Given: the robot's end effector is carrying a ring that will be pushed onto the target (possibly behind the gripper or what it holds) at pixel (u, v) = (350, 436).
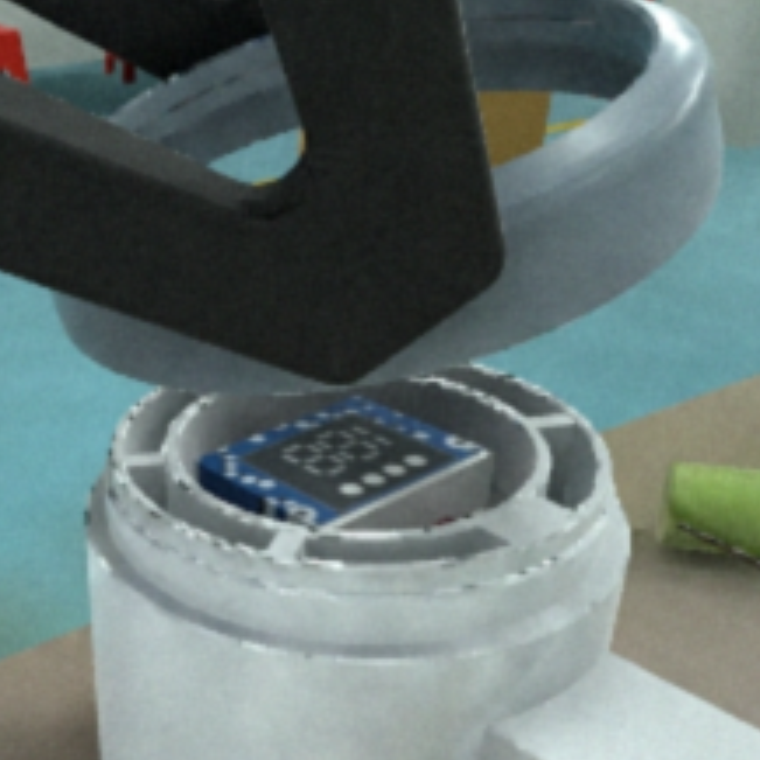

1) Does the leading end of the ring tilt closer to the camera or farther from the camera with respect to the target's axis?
Farther

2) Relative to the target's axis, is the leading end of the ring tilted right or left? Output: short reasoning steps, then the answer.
Leading end at [360, 217]
10 mm back along its center line: [343, 112]
If it were straight, that would be at [367, 104]
The difference has a component of 24.2 px left
At about 11.45 px/mm, that's 24.2 / 11.45 = 2.1 mm
Its rear end leans asin(2.1 / 10) = 12° that way, so its leading end points right
Final answer: Right
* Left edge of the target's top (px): [112, 425]
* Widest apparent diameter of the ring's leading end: 676 px
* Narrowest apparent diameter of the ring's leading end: 277 px
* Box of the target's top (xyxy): [110, 345, 611, 568]
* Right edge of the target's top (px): [610, 448]

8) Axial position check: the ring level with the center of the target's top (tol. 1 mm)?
No
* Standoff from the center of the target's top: 23.1 mm
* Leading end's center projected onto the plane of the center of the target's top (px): [344, 438]
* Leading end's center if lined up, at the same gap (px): [366, 216]
